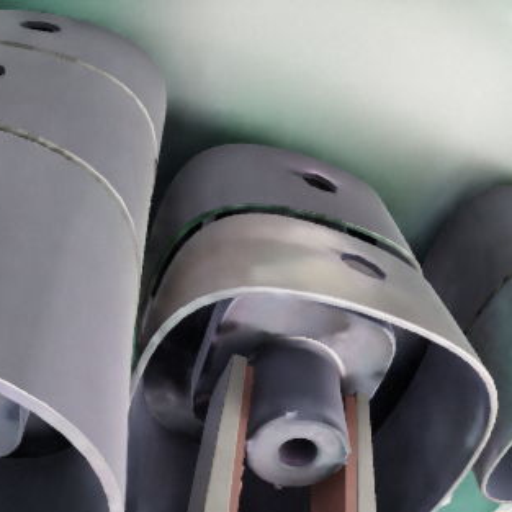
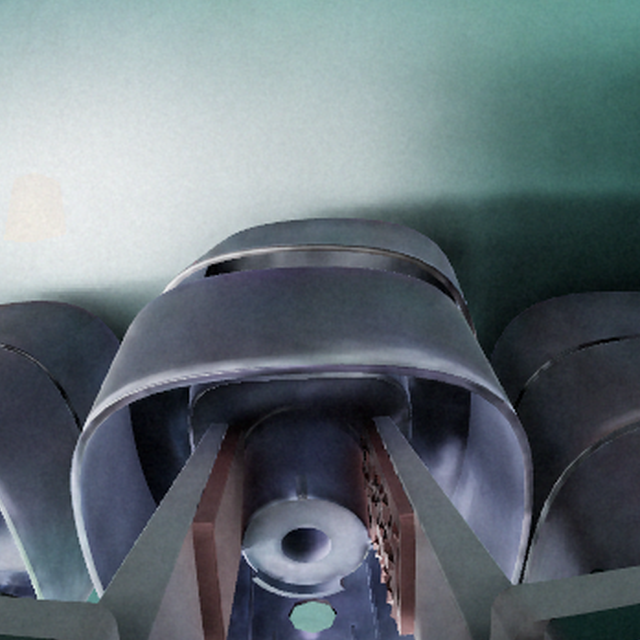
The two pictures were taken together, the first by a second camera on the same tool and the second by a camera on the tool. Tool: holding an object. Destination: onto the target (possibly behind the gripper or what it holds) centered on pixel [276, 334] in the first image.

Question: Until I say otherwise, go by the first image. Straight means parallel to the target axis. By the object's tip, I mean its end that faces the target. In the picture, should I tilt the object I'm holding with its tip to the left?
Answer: Yes
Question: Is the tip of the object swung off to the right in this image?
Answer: Yes.
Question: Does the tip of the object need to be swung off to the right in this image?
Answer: No.
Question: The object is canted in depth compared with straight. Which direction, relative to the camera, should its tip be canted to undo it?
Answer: Toward the camera
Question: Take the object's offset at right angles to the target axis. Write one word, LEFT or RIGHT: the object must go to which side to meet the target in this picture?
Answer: LEFT
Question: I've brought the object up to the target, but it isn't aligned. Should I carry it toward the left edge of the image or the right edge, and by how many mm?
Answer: The left edge, 1.2 mm
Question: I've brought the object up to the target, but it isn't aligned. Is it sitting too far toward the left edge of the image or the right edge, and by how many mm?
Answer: The right edge, 1.2 mm
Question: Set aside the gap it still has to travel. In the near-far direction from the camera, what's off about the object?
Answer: It's too far from the camera.
